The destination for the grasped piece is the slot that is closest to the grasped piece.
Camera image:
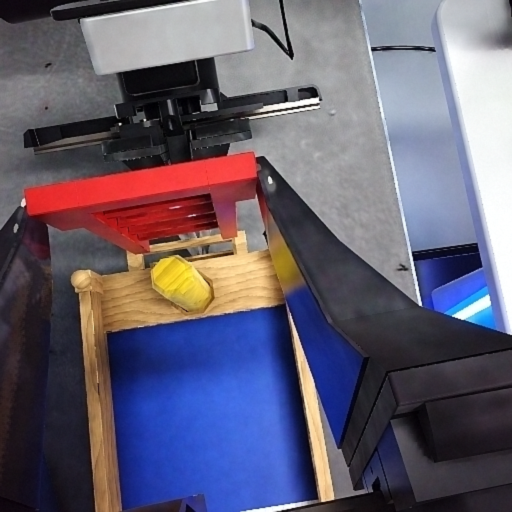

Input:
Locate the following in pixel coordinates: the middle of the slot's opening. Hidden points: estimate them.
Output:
[186, 252]
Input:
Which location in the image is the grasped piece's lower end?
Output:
[186, 239]
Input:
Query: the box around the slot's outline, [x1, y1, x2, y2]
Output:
[137, 236, 235, 267]
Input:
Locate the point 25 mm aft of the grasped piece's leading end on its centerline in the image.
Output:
[179, 231]
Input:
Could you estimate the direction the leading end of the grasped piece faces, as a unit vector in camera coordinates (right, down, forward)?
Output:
[-0.03, 0.11, 0.99]
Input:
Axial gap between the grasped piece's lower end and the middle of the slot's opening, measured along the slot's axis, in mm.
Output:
30.1 mm
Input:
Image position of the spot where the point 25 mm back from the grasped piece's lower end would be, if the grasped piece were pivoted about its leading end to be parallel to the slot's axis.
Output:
[175, 224]
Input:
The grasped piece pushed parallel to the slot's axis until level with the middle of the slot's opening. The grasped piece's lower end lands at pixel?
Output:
[196, 254]
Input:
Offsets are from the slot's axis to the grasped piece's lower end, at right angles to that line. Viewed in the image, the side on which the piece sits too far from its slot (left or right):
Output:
Right
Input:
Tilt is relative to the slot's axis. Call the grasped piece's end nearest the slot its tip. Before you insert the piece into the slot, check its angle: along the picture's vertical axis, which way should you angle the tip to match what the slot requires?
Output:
Down
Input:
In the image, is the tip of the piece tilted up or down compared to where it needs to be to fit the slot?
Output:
up
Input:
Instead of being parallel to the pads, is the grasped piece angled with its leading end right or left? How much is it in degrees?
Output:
0.6° left
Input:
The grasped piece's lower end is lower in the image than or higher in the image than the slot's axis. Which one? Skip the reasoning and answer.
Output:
lower
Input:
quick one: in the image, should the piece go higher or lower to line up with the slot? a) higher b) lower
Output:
a
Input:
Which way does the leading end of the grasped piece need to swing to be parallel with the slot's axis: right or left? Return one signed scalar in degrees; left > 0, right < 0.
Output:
-3.7
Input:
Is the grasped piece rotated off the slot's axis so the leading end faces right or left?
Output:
left
